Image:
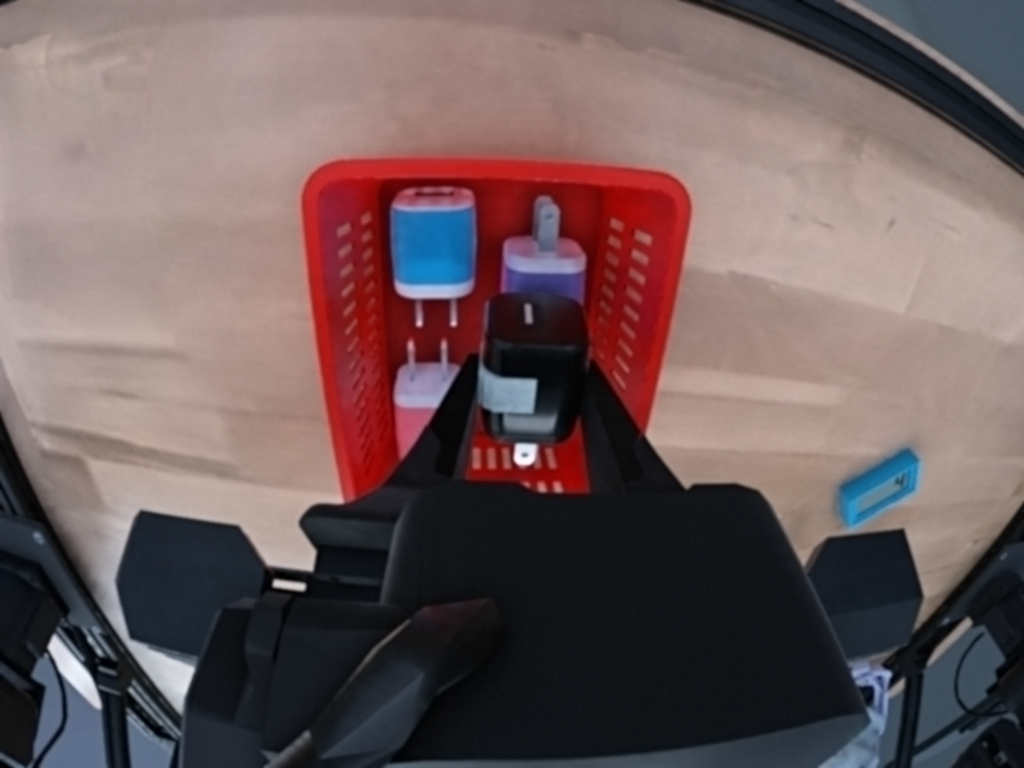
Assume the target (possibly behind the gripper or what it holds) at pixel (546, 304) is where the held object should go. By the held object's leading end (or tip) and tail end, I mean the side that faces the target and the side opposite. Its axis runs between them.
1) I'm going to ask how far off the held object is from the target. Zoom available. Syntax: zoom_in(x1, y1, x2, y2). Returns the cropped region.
zoom_in(420, 220, 640, 440)
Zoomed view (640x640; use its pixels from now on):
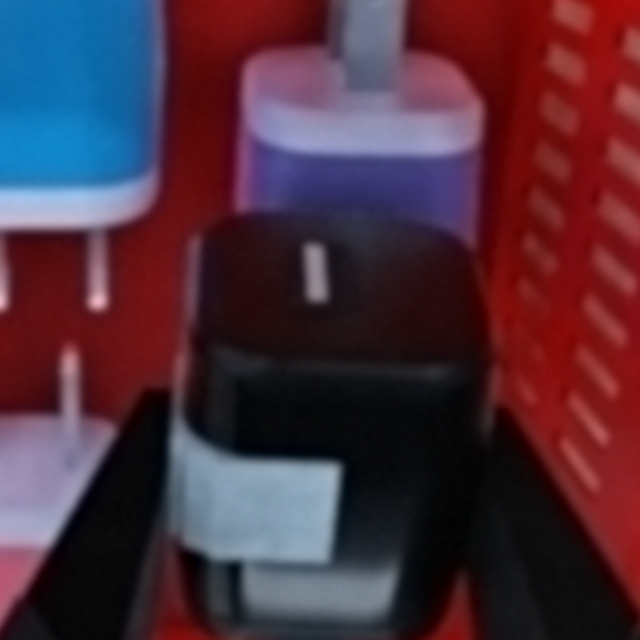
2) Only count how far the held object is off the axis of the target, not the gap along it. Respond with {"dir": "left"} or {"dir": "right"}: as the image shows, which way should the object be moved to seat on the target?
{"dir": "right"}
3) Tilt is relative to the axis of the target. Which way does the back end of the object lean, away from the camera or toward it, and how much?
Away from the camera, 4 degrees.
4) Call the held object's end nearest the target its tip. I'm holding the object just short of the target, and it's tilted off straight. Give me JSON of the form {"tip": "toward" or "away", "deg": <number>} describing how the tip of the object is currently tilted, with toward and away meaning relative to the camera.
{"tip": "toward", "deg": 4}
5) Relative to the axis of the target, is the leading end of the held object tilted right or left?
Right
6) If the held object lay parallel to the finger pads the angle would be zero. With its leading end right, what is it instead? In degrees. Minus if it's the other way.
0
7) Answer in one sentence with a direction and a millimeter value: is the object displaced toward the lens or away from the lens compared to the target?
It is displaced 8.0 mm away from the lens.
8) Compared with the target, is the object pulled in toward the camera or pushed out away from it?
Pushed out
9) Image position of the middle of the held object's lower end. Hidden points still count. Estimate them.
[320, 348]
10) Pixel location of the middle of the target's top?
[367, 245]
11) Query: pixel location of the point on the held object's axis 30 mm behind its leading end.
[331, 511]
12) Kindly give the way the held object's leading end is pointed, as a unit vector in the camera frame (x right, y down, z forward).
[-0.01, -0.61, 0.79]
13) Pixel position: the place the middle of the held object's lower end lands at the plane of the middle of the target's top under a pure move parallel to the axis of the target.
[314, 323]
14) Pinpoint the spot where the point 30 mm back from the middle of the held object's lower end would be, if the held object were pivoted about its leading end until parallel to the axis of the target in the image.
[351, 489]
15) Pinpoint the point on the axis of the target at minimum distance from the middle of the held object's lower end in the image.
[375, 269]
